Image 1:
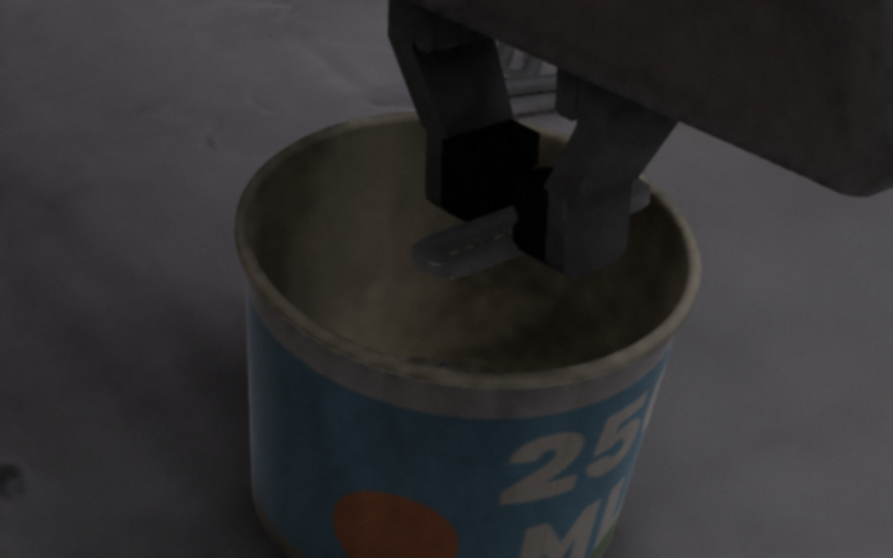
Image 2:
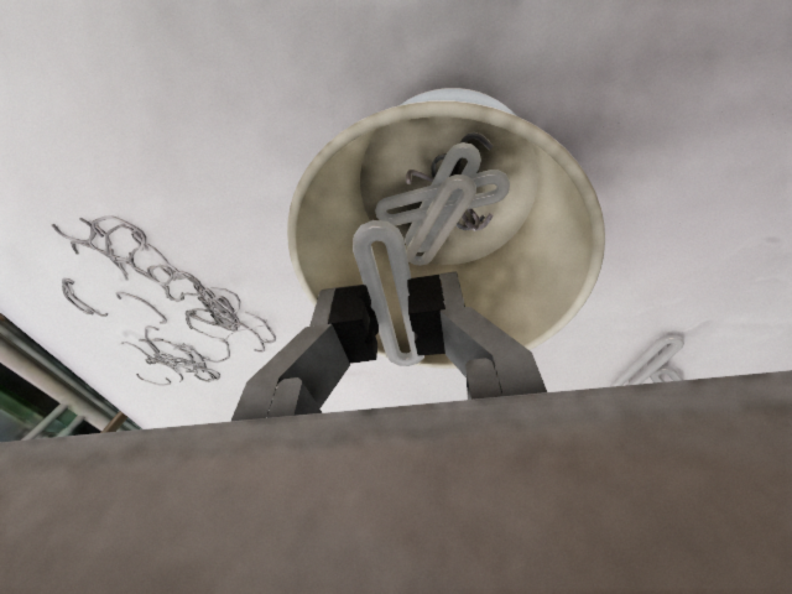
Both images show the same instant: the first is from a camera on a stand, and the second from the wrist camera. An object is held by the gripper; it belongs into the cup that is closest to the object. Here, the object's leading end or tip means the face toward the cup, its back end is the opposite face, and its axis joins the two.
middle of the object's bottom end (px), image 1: (534, 231)
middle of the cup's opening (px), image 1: (469, 233)
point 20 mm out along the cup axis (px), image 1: (481, 151)
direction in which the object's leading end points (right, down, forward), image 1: [-0.02, 0.89, 0.46]
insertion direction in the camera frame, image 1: [-0.11, 0.81, 0.58]
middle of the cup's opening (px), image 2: (432, 276)
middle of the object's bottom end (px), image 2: (394, 302)
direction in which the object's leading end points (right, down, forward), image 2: [0.01, -0.66, 0.75]
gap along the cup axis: 5.9 mm
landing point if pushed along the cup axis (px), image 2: (397, 290)
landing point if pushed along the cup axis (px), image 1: (530, 255)

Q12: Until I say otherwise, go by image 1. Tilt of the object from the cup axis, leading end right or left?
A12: right

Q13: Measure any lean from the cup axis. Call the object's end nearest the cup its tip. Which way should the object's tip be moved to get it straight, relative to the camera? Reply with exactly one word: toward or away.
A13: away

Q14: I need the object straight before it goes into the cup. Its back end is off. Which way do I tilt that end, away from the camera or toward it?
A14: Toward the camera.

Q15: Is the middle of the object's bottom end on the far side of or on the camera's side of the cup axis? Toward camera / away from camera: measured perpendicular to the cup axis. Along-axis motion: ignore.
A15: camera's side

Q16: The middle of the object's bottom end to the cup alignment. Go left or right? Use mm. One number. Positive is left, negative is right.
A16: 12.8

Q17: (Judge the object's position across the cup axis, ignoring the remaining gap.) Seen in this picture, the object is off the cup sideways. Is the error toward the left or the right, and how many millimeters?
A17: Toward the right, 12.8 mm

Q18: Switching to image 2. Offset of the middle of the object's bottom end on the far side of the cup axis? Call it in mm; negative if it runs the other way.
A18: 9.0

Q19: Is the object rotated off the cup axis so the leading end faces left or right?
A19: left

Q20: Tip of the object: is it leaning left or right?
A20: Left.
